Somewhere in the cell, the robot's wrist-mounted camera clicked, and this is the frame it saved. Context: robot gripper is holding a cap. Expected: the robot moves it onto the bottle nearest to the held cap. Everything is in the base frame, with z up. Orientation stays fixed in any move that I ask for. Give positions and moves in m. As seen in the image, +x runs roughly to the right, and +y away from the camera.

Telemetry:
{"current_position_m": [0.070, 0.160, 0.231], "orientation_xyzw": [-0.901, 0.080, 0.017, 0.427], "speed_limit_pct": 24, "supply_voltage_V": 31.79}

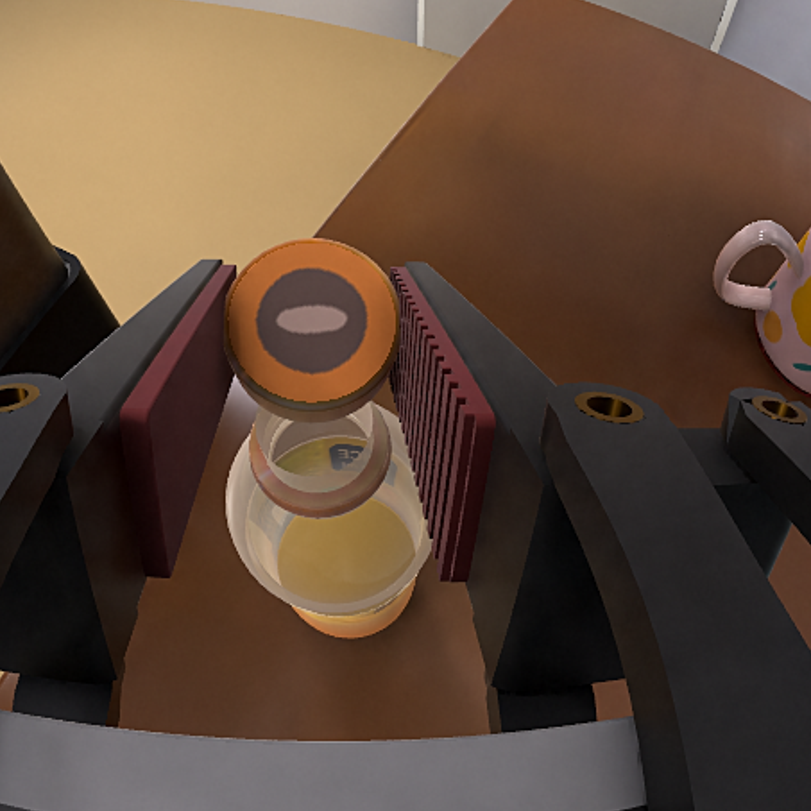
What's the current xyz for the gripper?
[0.070, 0.160, 0.231]
